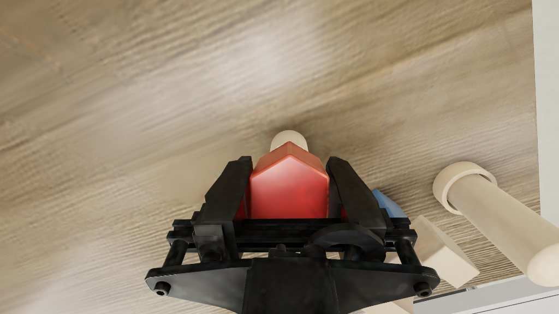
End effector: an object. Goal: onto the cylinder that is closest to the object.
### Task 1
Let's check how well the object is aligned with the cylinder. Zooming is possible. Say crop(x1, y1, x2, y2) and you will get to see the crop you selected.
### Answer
crop(240, 120, 380, 260)
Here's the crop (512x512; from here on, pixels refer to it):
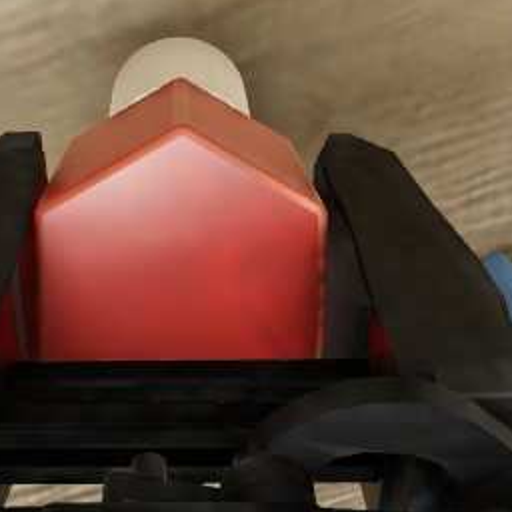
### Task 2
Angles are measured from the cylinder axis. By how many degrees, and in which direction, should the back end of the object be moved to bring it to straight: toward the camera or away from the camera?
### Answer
10.4°, away from the camera
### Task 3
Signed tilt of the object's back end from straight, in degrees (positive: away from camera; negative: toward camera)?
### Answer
-10.4°
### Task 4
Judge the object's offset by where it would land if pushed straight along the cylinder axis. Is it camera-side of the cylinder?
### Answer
No.
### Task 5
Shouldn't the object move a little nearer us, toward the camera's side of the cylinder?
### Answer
Yes
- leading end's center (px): (179, 203)
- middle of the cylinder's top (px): (179, 156)
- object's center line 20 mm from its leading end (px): (180, 241)
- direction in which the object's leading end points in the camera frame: [0.03, -0.22, 0.98]
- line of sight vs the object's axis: 16.6°
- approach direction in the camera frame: [0.03, -0.39, 0.92]
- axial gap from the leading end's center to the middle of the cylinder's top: 16.6 mm
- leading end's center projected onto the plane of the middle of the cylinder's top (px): (178, 163)
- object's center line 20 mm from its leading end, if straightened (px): (180, 263)
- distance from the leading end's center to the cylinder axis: 1.5 mm
